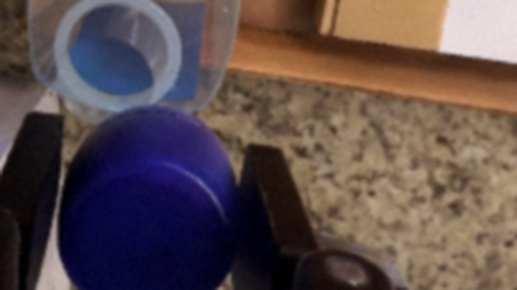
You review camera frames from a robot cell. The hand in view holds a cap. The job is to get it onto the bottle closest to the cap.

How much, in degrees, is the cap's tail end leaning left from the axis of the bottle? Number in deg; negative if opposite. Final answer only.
-3

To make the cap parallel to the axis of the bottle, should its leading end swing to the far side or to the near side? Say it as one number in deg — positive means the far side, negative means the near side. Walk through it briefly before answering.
Leading end at (151, 178)
20 mm back along its center line: (148, 238)
If it were straight, that would be at (138, 246)
The difference has a component of 9.9 px to the near side
At about 5.34 px/mm, that's 9.9 / 5.34 = 1.9 mm
Its tail end leans asin(1.9 / 20) = 5° that way, so its leading end points to the far side
=> -5

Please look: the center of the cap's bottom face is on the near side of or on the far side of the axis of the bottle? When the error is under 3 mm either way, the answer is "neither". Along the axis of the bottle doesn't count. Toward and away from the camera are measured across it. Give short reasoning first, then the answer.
Leading end at (151, 178), bottle at (104, 82)
Gap along the axis ≈ 32.5 mm
Pushed straight on, it lands at (166, 101)
Its miss has a component of 0.6 px to the far side
Scale that way ≈ 3.91 px/mm
Offset = 0.6 / 3.91 = 0.2 mm
=> neither

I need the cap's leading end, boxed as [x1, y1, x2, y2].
[72, 102, 231, 250]

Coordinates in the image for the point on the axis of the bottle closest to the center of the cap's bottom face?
(75, 155)
